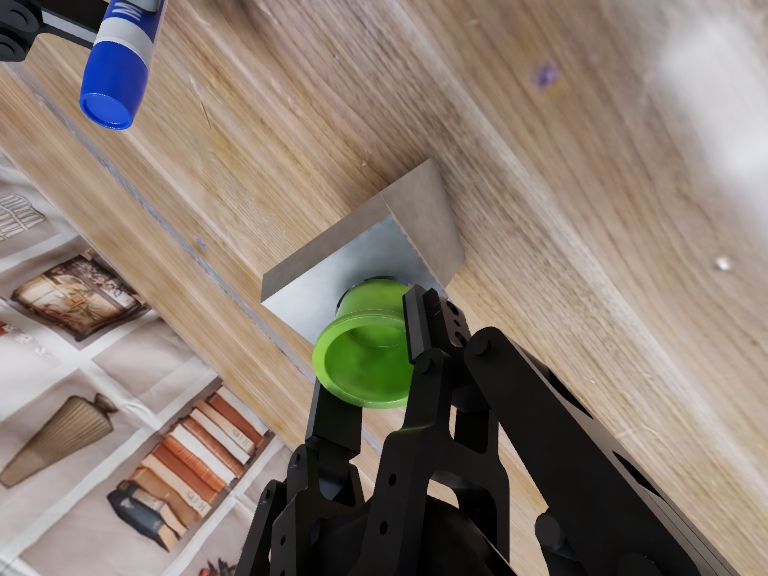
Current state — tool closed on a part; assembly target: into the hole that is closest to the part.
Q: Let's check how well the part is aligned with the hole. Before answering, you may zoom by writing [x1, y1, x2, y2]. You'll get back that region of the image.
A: [250, 220, 450, 420]
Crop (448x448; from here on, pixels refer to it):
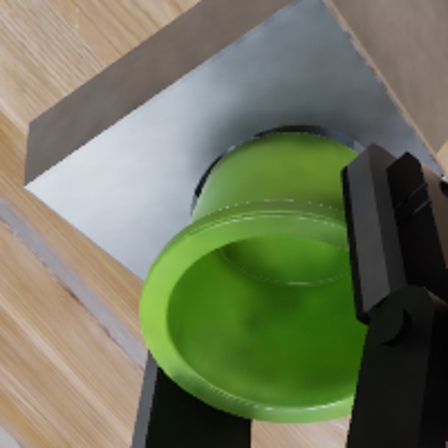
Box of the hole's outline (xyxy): [190, 125, 379, 274]
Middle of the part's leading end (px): (294, 211)
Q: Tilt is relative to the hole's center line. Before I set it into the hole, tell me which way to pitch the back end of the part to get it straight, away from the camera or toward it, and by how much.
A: Away from the camera by 8°
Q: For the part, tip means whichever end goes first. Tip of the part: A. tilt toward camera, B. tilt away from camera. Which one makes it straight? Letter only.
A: A
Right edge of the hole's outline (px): (378, 174)
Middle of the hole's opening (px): (287, 205)
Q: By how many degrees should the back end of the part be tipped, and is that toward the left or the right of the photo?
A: 14°, toward the right.
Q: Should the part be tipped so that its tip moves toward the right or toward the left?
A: Its tip should move toward the left.
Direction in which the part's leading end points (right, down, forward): [0.05, -0.54, 0.84]
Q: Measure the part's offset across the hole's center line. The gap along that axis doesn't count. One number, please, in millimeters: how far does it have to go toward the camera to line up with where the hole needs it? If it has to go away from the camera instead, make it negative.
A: -5.7 mm
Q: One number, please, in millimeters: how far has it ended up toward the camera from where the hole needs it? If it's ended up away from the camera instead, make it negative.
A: +5.7 mm
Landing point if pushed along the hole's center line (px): (286, 185)
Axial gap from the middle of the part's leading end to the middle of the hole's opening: 8.9 mm
